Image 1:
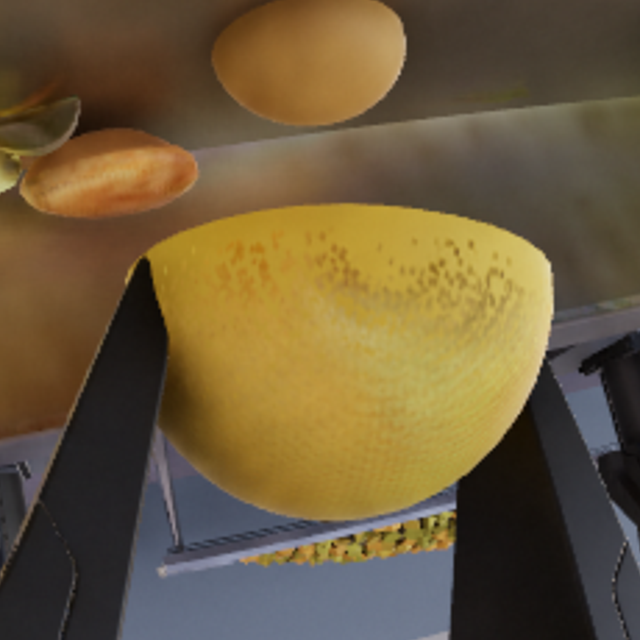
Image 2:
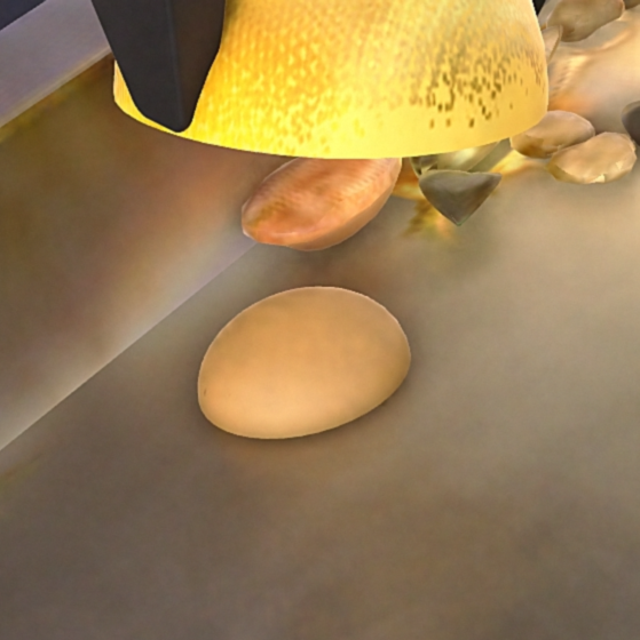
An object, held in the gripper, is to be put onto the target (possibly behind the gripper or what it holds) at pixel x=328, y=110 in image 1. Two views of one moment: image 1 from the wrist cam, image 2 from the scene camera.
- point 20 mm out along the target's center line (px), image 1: (360, 225)
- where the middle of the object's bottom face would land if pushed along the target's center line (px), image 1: (288, 100)

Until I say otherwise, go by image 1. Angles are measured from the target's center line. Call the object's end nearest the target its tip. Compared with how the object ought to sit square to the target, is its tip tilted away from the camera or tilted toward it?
Away from the camera

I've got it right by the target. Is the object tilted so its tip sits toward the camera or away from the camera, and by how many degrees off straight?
Tip away from the camera, 6°
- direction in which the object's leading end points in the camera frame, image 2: [0.04, 0.88, 0.47]
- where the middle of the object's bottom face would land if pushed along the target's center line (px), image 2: (346, 292)
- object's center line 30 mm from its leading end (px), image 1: (333, 518)
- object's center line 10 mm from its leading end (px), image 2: (321, 20)
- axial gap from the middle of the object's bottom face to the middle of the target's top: 3.21 cm

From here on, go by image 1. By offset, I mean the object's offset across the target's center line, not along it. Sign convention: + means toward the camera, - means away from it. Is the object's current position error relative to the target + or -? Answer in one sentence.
The error is +.

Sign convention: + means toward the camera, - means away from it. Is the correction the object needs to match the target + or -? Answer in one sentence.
The correction is -.

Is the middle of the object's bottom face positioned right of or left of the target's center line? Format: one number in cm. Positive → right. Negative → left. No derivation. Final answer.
-0.55

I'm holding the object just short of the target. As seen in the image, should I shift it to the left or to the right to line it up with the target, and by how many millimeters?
To the right, 5.5 mm
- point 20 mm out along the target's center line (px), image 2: (271, 193)

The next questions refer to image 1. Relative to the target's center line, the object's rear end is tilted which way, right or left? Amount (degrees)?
left, 15°

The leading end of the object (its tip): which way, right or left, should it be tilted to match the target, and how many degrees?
Left, 15°
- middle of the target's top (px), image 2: (292, 310)
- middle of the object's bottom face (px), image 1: (340, 299)
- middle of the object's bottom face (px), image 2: (317, 95)

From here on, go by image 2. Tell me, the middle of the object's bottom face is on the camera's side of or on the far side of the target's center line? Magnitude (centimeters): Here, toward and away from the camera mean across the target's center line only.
far side, 0.22 cm

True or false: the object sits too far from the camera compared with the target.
True

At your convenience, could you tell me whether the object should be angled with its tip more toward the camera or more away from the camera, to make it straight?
Away

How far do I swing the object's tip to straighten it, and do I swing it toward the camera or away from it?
11°, away from the camera
